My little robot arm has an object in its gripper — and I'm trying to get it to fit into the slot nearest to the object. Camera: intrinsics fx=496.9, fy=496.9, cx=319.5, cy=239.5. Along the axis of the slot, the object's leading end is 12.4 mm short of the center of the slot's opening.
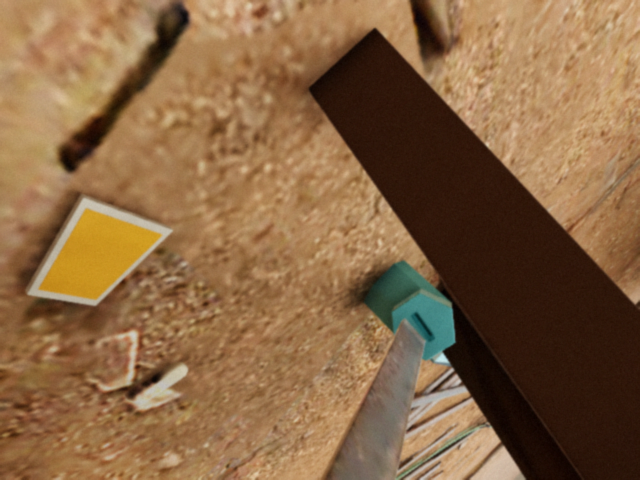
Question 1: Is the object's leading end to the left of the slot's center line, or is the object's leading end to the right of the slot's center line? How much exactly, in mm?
5.0 mm left

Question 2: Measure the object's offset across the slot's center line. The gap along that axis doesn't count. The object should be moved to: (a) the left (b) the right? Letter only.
b

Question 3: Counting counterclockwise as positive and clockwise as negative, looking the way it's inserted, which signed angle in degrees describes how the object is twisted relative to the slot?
7°
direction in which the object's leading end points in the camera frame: [0.25, -0.03, 0.97]
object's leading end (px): [413, 330]
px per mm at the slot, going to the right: 1.6
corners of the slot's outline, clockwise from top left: [410, 315], [416, 311], [435, 338], [429, 342]
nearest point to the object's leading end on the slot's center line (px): [421, 331]
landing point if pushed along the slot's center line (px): [414, 326]
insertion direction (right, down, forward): [0.24, -0.04, 0.97]
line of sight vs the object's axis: 12 deg
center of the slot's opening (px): [422, 327]

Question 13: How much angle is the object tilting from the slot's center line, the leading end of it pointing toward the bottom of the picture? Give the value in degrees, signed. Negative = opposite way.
1
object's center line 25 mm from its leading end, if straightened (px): [410, 340]
